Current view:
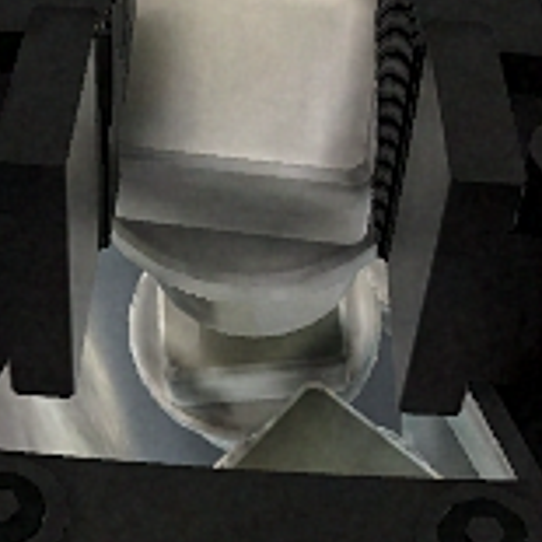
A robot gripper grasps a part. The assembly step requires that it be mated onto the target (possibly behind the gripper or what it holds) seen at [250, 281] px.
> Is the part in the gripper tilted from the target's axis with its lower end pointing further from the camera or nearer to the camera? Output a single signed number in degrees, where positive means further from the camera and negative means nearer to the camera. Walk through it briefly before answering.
Lower end at (256, 242)
20 mm back along its center line: (252, 118)
If it were straight, that would be at (245, 119)
The difference has a component of 0.7 px further from the camera
At about 10.92 px/mm, that's 0.7 / 10.92 = 0.1 mm
Its back end leans asin(0.1 / 20) = 0° that way
Answer: 0

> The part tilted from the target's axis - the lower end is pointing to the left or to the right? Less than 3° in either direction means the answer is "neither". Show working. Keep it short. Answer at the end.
Lower end at (256, 242)
20 mm back along its center line: (252, 118)
If it were straight, that would be at (245, 119)
The difference has a component of 7.3 px to the right
At about 13.09 px/mm, that's 7.3 / 13.09 = 0.6 mm
Its back end leans asin(0.6 / 20) = 2° that way, so its lower end points to the left
Answer: neither

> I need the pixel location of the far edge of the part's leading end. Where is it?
(247, 150)

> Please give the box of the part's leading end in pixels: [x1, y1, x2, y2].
[147, 149, 365, 342]

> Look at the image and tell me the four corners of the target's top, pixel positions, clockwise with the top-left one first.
(155, 209), (332, 193), (352, 358), (162, 374)

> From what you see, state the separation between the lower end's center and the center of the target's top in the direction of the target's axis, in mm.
12.4 mm

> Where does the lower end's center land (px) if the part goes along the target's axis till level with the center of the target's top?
(261, 301)
